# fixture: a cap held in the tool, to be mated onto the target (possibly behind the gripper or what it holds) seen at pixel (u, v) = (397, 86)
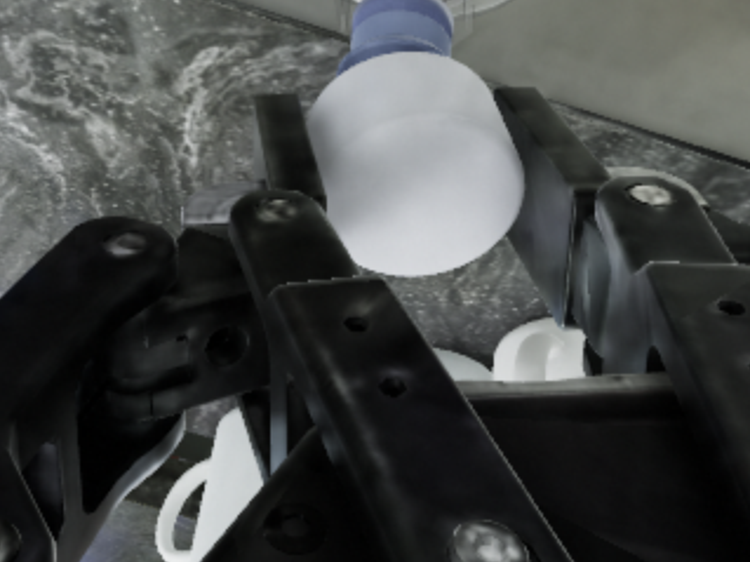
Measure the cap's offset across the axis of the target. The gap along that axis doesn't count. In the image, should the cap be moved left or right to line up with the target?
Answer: Left

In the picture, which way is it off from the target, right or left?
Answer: right

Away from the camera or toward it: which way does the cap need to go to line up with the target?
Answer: toward

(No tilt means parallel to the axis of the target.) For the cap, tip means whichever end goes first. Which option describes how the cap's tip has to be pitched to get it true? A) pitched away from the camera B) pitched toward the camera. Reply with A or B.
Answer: B

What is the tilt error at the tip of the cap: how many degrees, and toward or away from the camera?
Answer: 15° away from the camera

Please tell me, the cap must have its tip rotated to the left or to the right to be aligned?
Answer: To the right.

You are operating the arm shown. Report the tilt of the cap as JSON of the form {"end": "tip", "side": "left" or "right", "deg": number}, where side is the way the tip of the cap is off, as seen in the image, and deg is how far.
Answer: {"end": "tip", "side": "left", "deg": 13}
